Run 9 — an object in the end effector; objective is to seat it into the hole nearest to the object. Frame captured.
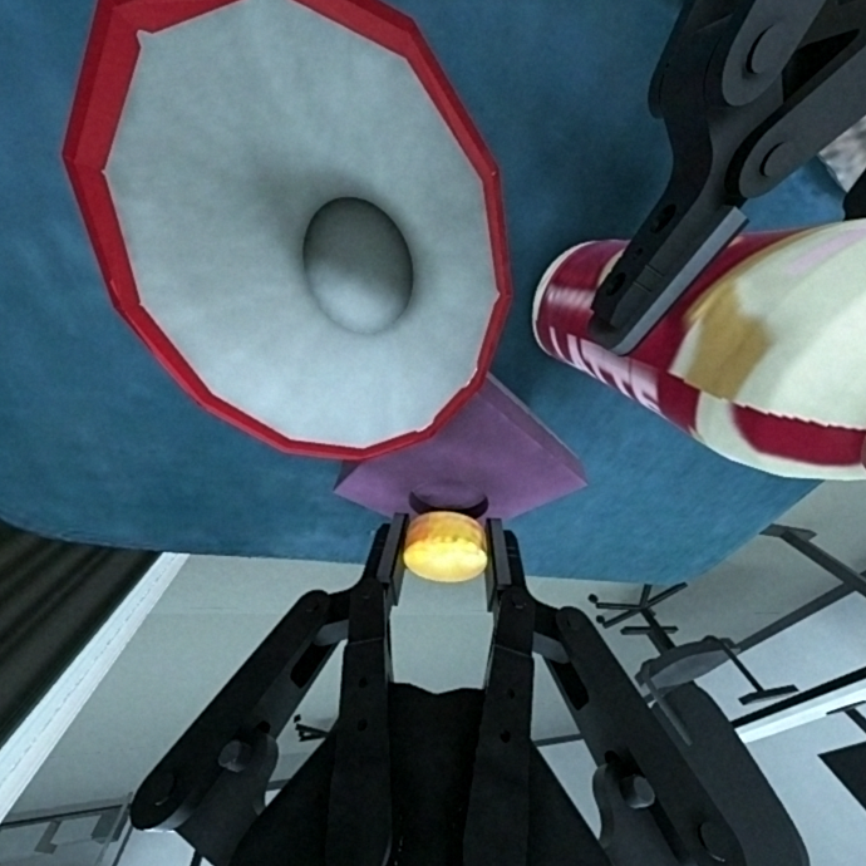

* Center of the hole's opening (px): (448, 504)
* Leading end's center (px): (445, 534)
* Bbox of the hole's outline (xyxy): [408, 479, 488, 523]
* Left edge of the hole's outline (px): (408, 501)
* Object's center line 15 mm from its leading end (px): (444, 560)
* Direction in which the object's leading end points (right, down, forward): [0.06, -0.67, 0.74]
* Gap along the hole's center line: 19.9 mm
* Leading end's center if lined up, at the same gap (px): (445, 537)
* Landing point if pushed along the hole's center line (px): (448, 500)
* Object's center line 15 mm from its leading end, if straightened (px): (443, 563)
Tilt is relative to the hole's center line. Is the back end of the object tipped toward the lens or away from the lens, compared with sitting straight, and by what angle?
Toward the lens, 10.3°
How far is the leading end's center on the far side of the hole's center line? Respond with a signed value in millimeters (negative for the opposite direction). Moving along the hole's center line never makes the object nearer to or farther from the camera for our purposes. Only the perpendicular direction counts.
-3.2
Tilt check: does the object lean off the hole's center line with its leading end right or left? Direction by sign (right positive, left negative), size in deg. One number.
-0.6
